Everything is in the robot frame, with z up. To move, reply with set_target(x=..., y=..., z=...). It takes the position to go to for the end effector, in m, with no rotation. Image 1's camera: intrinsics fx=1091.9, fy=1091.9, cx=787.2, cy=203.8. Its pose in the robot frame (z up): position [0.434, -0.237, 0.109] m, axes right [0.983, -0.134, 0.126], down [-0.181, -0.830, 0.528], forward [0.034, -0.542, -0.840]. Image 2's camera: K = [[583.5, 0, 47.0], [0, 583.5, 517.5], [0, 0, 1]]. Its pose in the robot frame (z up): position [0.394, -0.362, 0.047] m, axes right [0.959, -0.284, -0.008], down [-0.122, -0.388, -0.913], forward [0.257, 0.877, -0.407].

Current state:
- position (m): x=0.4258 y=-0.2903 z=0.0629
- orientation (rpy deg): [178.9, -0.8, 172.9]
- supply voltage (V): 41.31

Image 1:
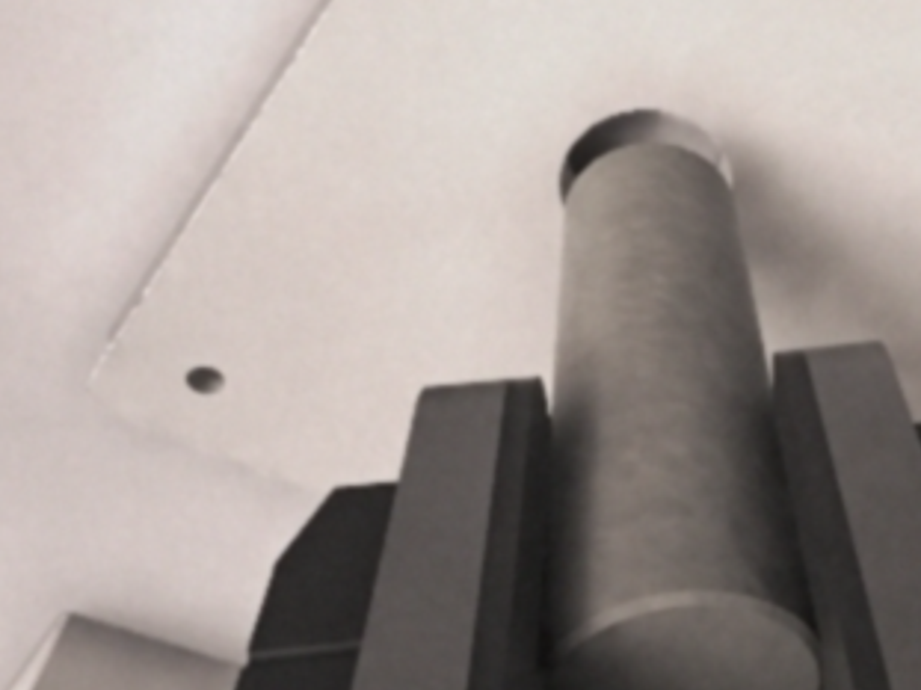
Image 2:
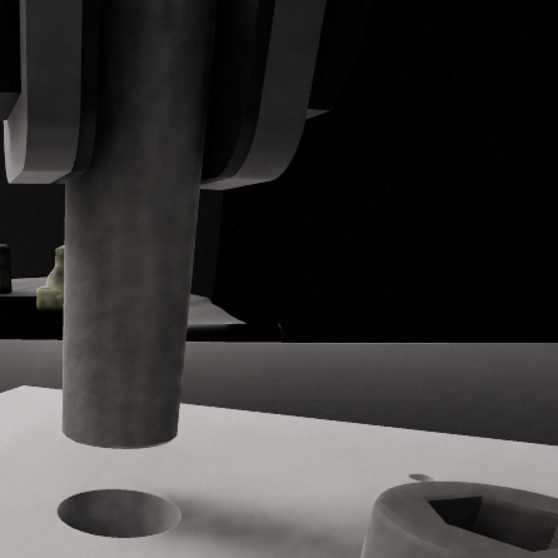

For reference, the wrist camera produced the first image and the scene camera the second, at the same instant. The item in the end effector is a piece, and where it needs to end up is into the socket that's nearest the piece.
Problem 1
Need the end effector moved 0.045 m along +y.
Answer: set_target(x=0.4258, y=-0.2453, z=0.0629)
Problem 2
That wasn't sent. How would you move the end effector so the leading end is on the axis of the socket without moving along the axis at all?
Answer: set_target(x=0.4250, y=-0.2931, z=0.0629)
